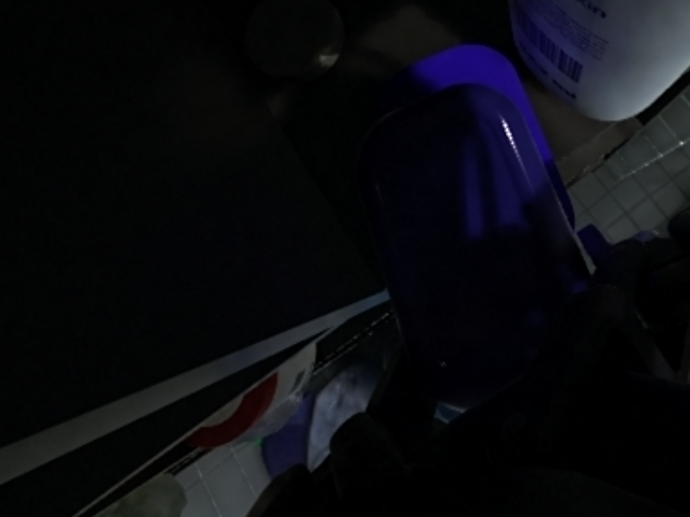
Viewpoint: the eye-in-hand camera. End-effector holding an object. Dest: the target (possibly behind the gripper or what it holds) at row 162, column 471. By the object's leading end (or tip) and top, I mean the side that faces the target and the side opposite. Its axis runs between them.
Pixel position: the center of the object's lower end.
(468, 235)

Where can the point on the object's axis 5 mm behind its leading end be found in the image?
(465, 235)

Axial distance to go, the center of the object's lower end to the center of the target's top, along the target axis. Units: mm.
Can't tell exactly from nearly end-on: roughly 24 to 46 mm. A side view would settle it.

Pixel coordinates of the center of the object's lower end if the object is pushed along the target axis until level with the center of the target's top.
(479, 234)

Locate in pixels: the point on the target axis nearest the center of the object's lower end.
(459, 148)

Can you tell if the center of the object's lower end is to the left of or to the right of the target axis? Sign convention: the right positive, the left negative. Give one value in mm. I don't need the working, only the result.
4

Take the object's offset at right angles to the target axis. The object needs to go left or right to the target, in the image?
Left

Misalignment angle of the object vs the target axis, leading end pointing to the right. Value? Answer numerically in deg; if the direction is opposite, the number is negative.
6

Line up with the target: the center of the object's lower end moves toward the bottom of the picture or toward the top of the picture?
Up
